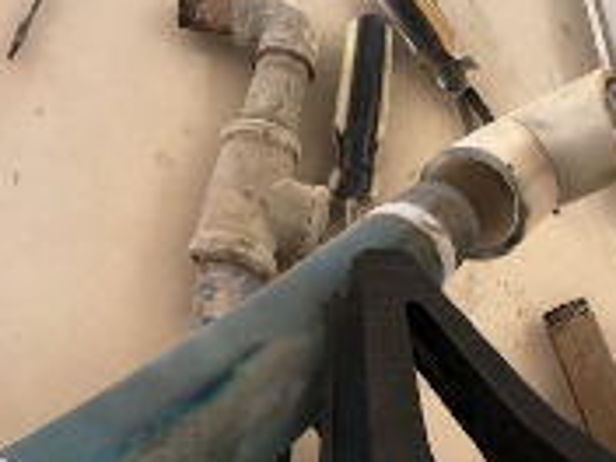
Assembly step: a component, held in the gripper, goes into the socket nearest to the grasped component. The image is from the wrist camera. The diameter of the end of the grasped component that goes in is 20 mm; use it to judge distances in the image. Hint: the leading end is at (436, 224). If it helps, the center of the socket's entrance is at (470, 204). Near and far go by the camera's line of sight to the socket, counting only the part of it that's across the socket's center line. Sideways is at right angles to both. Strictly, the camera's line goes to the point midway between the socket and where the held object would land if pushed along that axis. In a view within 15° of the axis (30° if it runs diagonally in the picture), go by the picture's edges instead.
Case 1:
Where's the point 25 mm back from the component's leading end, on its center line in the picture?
(380, 274)
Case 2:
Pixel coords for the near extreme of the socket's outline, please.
(505, 179)
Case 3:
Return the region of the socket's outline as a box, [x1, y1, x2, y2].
[428, 159, 515, 249]
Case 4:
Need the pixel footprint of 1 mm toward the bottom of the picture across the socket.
4.5
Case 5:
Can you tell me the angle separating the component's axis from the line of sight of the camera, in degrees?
34.0 degrees
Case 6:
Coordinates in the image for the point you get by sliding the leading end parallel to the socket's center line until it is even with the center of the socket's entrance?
(447, 216)
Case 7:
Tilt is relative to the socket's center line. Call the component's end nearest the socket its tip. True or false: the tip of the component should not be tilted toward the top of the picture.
True
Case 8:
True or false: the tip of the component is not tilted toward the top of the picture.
False
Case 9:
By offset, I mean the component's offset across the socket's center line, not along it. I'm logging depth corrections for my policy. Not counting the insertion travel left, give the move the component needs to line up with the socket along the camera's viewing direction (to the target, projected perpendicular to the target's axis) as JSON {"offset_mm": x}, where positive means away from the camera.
{"offset_mm": -6.6}
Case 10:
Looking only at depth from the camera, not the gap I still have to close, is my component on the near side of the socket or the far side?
It's on the far side.
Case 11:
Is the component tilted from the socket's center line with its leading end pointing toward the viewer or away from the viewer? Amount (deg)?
away, 1.2 degrees
